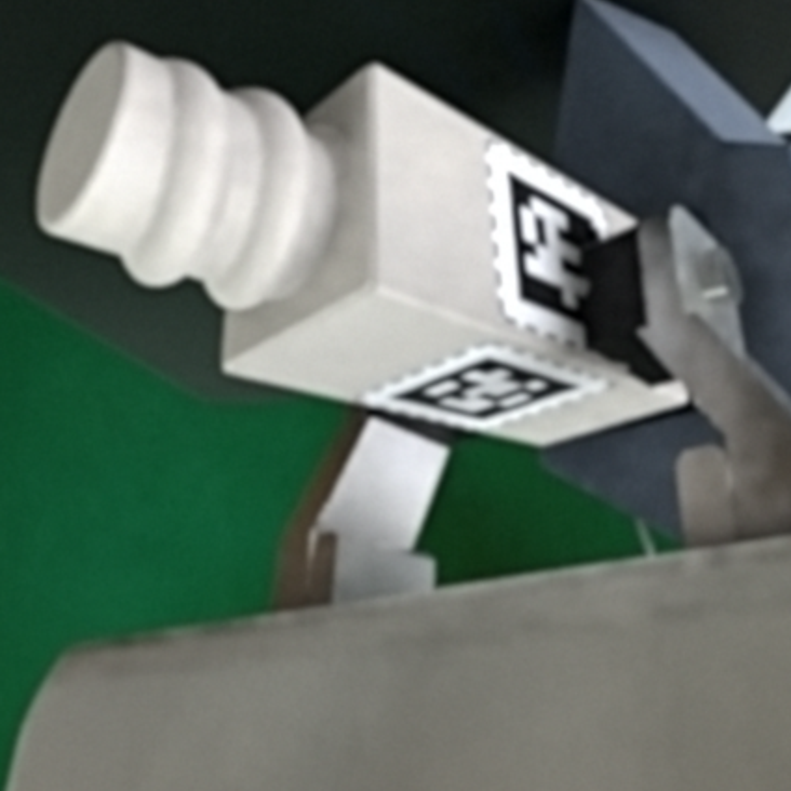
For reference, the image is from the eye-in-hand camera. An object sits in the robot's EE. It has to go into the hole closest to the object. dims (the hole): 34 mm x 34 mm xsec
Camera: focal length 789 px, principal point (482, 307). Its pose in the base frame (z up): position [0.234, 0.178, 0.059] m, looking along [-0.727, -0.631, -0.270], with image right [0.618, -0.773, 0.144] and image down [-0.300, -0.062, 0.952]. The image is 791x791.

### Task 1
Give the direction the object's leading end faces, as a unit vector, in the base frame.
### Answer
[-0.14, -0.98, 0.17]

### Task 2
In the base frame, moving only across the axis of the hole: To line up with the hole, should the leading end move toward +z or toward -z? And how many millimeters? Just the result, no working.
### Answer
-z, 2.8 mm

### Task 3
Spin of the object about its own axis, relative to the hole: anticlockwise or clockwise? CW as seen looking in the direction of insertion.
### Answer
Anticlockwise

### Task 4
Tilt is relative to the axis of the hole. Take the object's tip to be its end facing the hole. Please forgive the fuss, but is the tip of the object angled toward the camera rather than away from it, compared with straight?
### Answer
No

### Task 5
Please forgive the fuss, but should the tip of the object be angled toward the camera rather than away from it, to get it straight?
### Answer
Yes

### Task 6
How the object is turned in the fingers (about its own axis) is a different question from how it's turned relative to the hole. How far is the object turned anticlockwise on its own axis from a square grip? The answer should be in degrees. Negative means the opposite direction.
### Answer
0

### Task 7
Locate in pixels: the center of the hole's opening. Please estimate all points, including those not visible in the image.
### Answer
(648, 326)

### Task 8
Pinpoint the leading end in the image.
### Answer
(599, 341)

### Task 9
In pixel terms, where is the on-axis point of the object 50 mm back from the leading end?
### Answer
(374, 252)

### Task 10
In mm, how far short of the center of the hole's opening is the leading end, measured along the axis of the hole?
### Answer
12.0 mm

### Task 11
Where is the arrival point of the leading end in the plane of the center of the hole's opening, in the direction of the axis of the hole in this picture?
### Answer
(643, 344)

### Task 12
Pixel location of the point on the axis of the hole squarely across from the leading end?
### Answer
(603, 323)
